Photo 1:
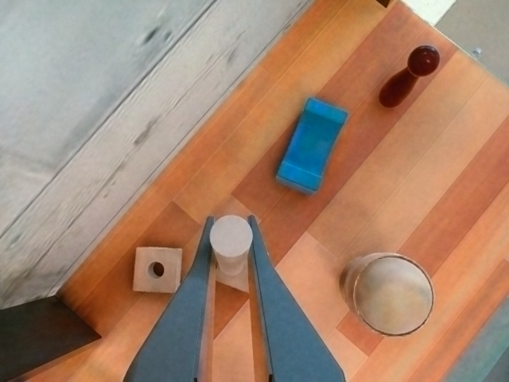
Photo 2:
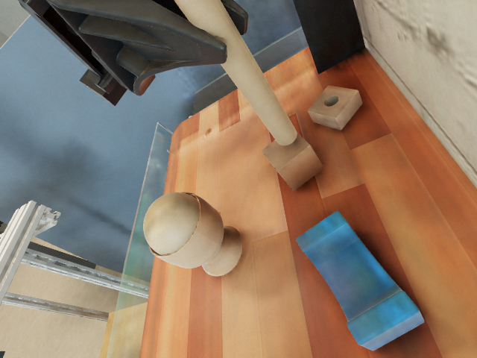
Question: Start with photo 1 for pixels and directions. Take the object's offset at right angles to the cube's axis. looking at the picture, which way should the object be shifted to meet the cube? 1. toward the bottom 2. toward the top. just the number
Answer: 1
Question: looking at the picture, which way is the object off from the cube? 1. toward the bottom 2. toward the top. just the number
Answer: 2
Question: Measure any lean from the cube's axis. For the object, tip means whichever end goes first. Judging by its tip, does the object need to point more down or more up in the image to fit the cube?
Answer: up
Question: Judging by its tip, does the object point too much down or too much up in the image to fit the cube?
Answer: down
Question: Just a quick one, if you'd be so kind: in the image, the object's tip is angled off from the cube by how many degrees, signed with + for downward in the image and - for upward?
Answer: +9.2°
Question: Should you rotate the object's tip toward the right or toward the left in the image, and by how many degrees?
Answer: Toward the right, 3.1°
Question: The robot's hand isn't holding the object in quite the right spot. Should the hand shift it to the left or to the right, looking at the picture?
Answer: It should shift it to the right.
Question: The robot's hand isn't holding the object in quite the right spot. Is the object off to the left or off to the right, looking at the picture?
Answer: It's off to the left.
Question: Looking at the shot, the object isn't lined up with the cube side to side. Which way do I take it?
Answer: Right
